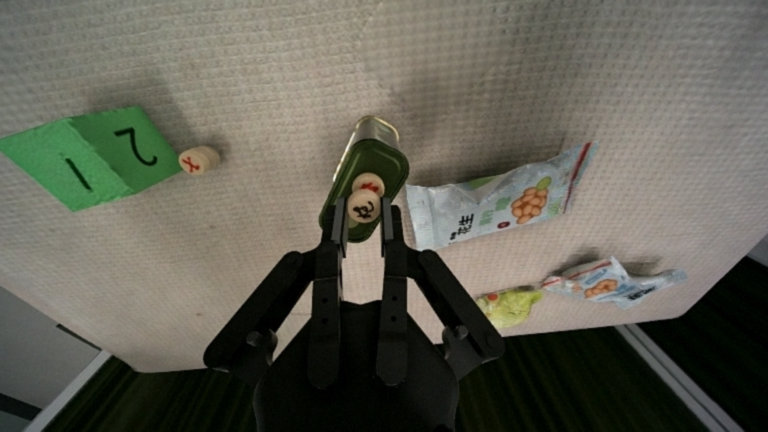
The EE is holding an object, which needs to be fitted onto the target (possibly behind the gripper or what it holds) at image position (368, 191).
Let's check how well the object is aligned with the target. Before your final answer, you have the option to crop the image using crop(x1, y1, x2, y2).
crop(310, 150, 410, 250)
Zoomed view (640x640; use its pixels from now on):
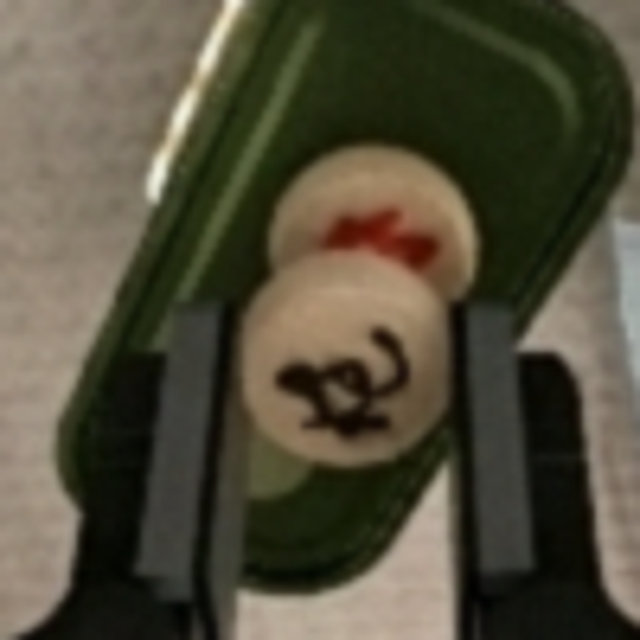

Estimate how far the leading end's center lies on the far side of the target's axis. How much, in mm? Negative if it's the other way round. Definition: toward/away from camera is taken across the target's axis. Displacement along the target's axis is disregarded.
5.2

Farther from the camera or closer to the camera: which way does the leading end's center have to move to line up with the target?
Closer

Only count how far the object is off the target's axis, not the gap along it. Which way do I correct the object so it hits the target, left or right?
right

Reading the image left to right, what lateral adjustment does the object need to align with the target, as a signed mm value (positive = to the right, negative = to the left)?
+2.4 mm

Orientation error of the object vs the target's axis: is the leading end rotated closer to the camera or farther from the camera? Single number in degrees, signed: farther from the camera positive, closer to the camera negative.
0

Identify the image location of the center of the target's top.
(372, 268)

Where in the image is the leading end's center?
(348, 337)

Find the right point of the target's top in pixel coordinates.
(471, 274)

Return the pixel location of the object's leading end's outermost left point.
(245, 331)

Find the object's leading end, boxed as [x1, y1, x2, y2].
[246, 245, 450, 421]

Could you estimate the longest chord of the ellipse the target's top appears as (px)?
198 px

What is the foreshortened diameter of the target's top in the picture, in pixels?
175 px

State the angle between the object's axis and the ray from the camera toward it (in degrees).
30°

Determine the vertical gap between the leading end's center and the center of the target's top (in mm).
7.6 mm

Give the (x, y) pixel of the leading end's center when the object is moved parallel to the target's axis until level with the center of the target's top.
(350, 305)
